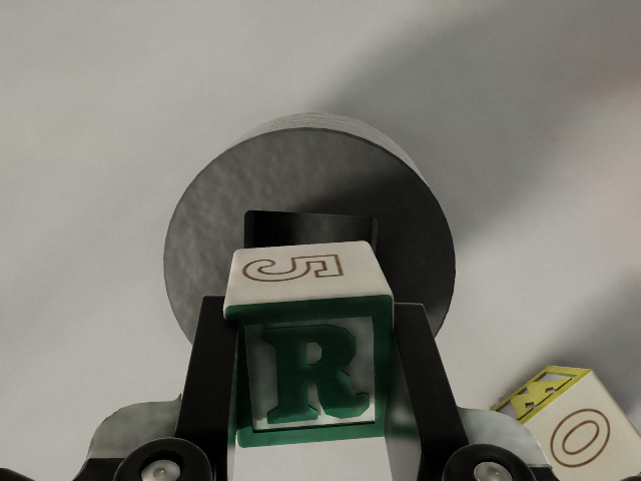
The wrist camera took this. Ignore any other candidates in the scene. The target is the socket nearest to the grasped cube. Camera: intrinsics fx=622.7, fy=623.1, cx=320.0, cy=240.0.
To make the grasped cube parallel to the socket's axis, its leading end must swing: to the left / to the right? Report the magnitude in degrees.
6° right
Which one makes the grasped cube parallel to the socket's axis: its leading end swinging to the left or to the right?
Right
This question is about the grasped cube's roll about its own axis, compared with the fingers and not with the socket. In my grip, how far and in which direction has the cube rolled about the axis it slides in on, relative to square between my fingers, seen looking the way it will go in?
6° counterclockwise
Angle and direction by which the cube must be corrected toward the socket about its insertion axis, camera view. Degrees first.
5° clockwise
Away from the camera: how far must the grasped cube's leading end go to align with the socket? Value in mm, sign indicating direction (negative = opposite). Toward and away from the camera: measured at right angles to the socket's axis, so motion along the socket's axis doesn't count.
-3.1
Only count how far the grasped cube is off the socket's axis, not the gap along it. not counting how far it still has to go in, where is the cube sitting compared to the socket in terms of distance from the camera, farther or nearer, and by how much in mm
farther, 3.1 mm
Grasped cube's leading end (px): (305, 306)
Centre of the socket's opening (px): (308, 275)
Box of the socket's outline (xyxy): [242, 209, 378, 337]
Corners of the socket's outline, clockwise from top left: (243, 209), (378, 216), (369, 337), (242, 330)
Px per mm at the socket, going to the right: 4.1
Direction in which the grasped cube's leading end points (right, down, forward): [-0.06, -0.31, 0.95]
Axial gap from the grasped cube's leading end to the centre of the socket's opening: 11.4 mm
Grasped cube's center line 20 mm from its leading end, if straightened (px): (298, 346)
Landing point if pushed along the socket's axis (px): (307, 287)
